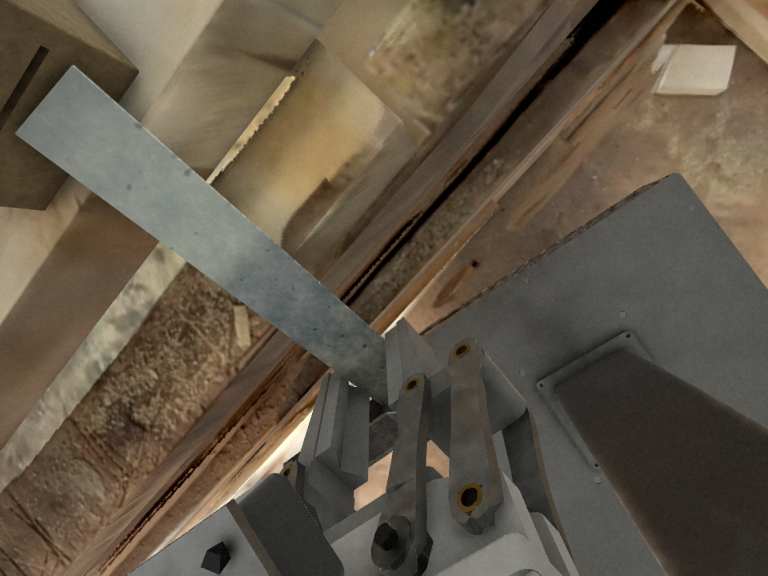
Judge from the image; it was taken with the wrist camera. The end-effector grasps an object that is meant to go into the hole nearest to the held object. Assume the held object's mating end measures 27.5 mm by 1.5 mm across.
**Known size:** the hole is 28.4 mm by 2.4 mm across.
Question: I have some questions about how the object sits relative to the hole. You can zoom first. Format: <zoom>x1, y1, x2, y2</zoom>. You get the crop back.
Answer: <zoom>0, 0, 360, 360</zoom>
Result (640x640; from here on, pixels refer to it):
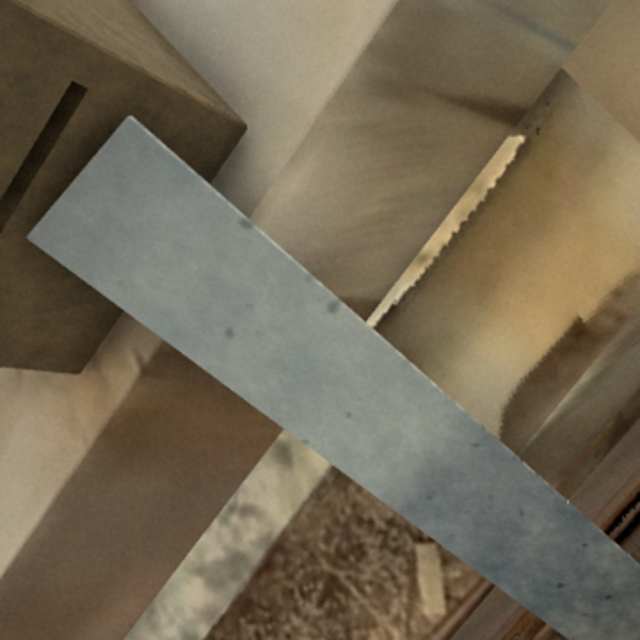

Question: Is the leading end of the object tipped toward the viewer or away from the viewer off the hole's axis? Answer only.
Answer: toward

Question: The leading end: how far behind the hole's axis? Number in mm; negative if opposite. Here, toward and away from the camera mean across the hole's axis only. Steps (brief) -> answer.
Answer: Leading end at (78, 177), hole at (35, 159)
Gap along the axis ≈ 3.1 mm
Pushed straight in, it lands at (66, 165)
Its miss has a component of 19.0 px away from the viewer
Scale that way ≈ 6.4 px/mm
Offset = 19.0 / 6.4 = 3.0 mm
=> 3.0

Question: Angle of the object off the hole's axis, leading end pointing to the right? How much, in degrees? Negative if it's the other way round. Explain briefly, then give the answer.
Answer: Leading end at (78, 177)
50 mm back along its center line: (344, 393)
If it were straight, that would be at (273, 396)
The difference has a component of 64.4 px to the right
At about 5.98 px/mm, that's 64.4 / 5.98 = 10.8 mm
Its back end leans asin(10.8 / 50) = 12° that way, so its leading end points to the left
=> -12

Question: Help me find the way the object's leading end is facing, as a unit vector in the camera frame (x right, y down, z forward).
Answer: [-0.62, -0.61, -0.50]

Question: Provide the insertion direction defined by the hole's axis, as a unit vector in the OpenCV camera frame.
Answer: [-0.69, -0.72, 0.10]

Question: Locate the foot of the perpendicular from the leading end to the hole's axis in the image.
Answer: (46, 173)
